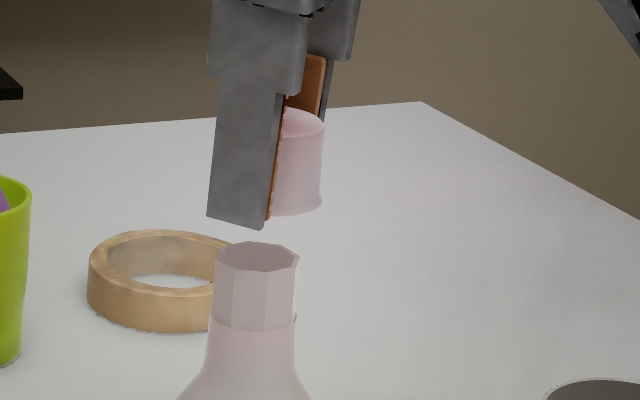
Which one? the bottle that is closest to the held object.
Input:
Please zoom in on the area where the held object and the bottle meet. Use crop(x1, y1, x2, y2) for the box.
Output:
crop(180, 130, 370, 320)
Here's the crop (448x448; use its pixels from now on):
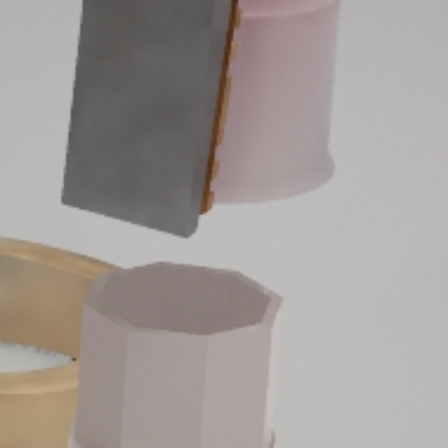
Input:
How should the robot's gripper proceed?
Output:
Shift the held object 1.8 mm to the far side. Then guide it straight on.
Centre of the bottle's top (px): [183, 300]
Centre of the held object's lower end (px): [201, 157]
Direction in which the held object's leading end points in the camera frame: [-0.08, 0.94, 0.33]
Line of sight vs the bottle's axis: 68°
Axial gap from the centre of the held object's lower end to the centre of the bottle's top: 19.0 mm
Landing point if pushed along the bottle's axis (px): [190, 306]
